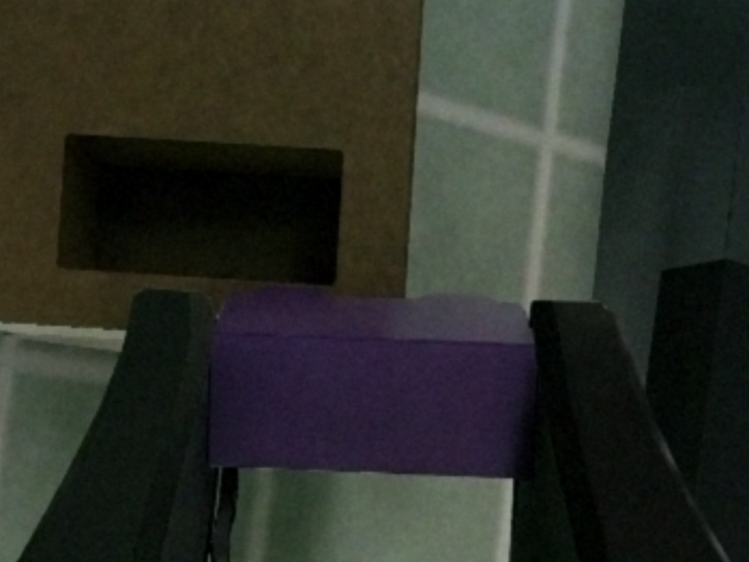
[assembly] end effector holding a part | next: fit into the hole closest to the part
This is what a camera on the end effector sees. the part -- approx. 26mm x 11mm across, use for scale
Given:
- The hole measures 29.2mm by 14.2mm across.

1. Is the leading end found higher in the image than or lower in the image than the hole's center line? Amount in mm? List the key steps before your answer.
Leading end at (372, 308), hole at (199, 209)
Gap along the axis ≈ 3.1 mm
Pushed straight in, it lands at (372, 309)
Its miss has a component of 100.6 px toward the bottom of the picture
Scale that way ≈ 9.61 px/mm
Offset = 100.6 / 9.61 = 10.5 mm
Final answer: Lower, 10.5 mm
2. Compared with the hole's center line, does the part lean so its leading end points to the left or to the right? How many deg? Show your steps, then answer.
Leading end at (372, 308)
30 mm back along its center line: (372, 364)
If it were straight, that would be at (375, 293)
The difference has a component of 2.8 px to the left
At about 11.51 px/mm, that's 2.8 / 11.51 = 0.2 mm
Its tail end leans asin(0.2 / 30) = 0° that way
Final answer: 0 deg
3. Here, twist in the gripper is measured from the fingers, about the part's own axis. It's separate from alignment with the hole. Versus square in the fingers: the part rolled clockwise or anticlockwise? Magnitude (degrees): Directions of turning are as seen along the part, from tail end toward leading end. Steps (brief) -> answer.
Across its leading end, its midline runs from (256, 303) to (490, 312)
Square in the fingers, that would run from (255, 306) to (490, 309)
So it's rolled about 1° clockwise
Final answer: Clockwise, 1 deg
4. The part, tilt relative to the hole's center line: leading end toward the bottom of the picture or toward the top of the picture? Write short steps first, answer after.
Leading end at (372, 308)
30 mm back along its center line: (372, 364)
If it were straight, that would be at (375, 293)
The difference has a component of 71.5 px toward the bottom of the picture
At about 11.48 px/mm, that's 71.5 / 11.48 = 6.2 mm
Its tail end leans asin(6.2 / 30) = 12° that way, so its leading end points toward the top of the picture
Final answer: Up
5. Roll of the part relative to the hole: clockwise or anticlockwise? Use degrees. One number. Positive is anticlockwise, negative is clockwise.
1
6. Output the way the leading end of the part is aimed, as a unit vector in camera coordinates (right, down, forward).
[0.05, -0.17, 0.98]
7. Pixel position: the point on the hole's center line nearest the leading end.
(197, 206)
